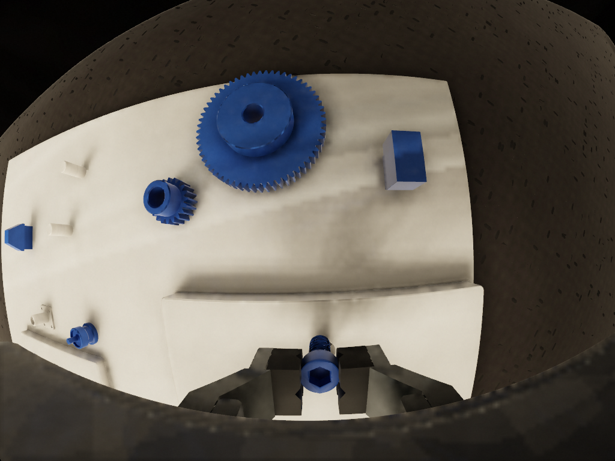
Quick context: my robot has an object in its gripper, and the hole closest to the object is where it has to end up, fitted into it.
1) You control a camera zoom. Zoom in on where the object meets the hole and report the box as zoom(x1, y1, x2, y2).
zoom(270, 310, 370, 410)
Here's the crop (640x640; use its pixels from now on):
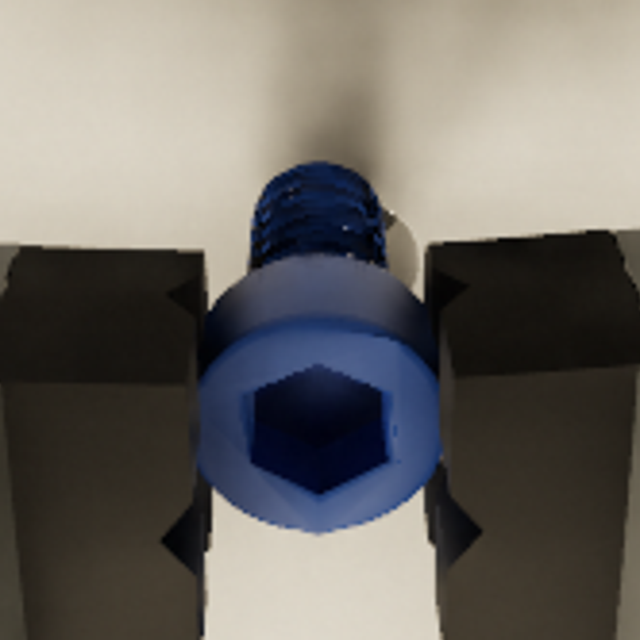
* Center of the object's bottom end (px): (317, 217)
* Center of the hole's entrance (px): (348, 264)
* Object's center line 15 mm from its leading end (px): (317, 315)
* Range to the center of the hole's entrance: 11.4 cm
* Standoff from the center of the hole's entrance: 0.18 cm
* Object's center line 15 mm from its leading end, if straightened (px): (318, 312)
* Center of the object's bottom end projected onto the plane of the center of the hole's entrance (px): (317, 207)
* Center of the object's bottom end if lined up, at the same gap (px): (349, 274)
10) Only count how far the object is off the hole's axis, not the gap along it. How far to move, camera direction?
4.2 mm away from the camera.
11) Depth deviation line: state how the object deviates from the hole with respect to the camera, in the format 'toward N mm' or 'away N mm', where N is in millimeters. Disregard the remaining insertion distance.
toward 4.2 mm
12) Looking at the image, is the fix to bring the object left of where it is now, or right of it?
The fix is to bring it right.
